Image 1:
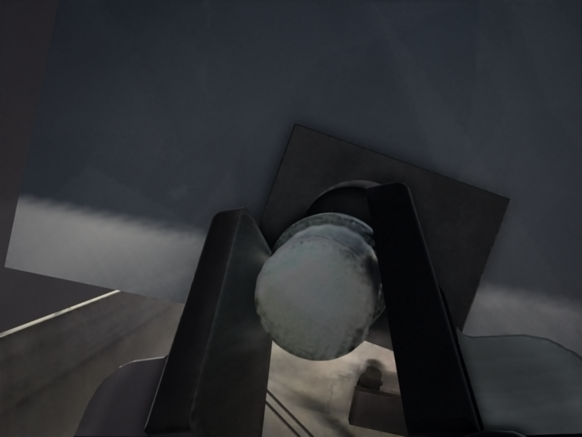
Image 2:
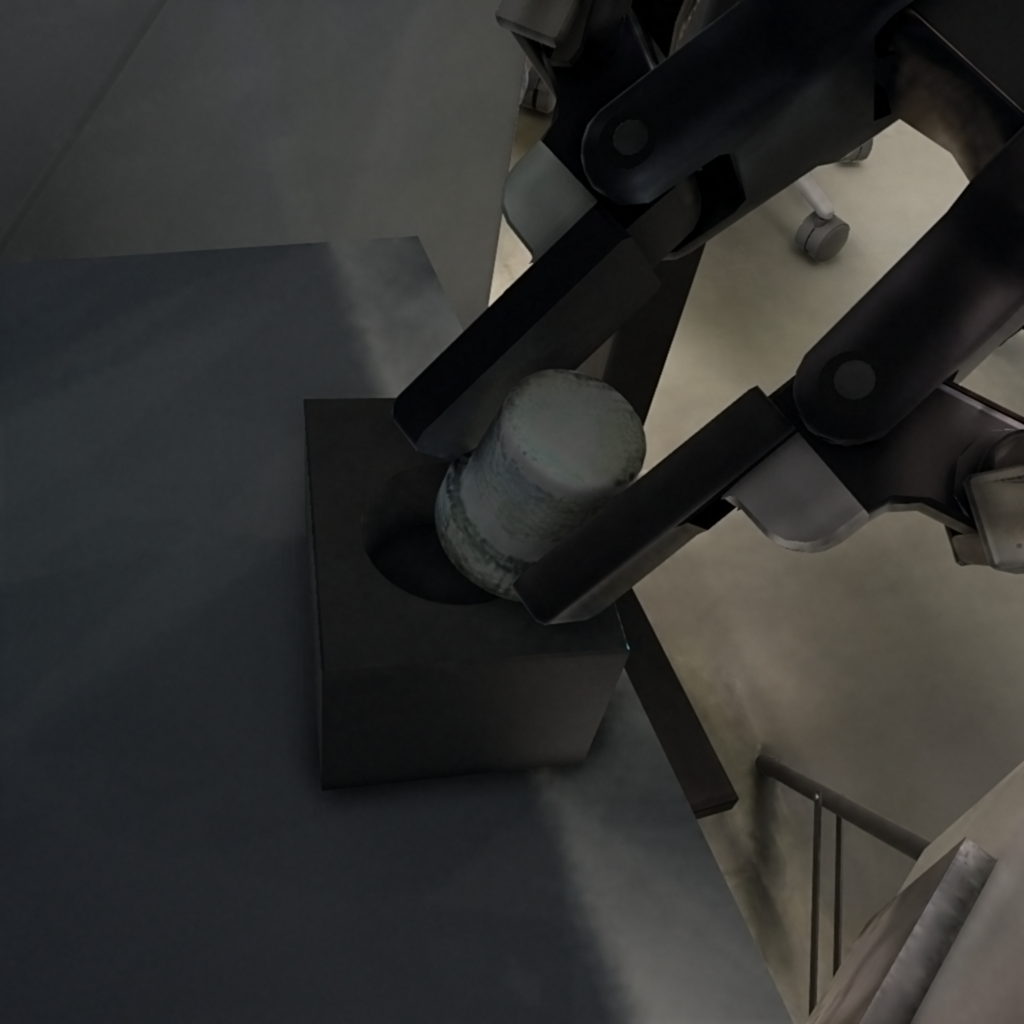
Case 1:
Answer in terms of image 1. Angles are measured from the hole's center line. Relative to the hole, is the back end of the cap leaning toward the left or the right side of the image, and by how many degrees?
Toward the left side, 12 degrees
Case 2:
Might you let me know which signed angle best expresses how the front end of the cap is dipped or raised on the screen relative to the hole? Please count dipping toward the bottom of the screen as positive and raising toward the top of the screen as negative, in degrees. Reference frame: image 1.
-4°
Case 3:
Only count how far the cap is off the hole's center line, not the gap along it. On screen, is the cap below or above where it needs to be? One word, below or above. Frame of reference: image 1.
below
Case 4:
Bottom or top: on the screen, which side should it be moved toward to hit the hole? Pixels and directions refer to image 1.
top
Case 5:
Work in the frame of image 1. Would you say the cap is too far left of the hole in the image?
Yes
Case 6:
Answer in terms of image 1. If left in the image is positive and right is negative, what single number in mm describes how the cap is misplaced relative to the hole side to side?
+6.8 mm
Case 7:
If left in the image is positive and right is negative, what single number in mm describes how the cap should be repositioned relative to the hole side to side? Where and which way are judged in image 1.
-6.8 mm
